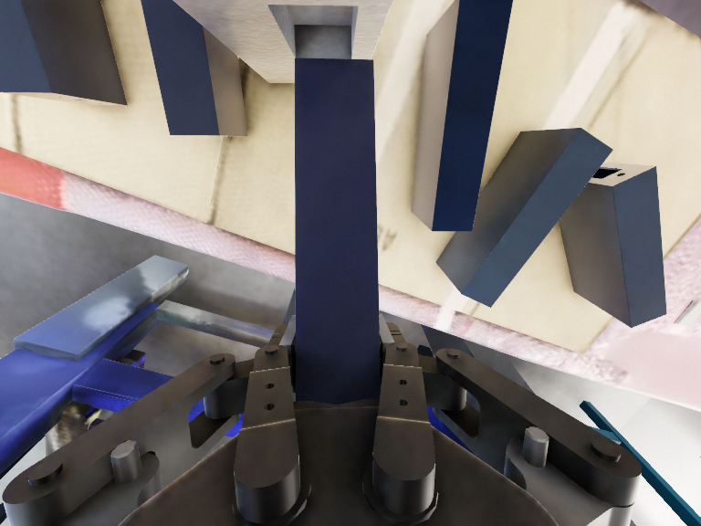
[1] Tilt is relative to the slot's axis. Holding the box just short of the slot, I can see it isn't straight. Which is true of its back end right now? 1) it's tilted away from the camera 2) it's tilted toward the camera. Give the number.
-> 2

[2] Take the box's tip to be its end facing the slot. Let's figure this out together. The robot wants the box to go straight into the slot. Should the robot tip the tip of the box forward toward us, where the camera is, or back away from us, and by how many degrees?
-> Forward toward us, 26 degrees.

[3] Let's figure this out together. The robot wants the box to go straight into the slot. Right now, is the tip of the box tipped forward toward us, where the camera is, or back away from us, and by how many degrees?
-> Back away from us, 26 degrees.

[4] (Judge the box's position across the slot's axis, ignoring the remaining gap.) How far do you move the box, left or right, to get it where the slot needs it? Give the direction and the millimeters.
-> 7.2 mm left

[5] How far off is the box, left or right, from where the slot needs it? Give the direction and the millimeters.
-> 7.2 mm right
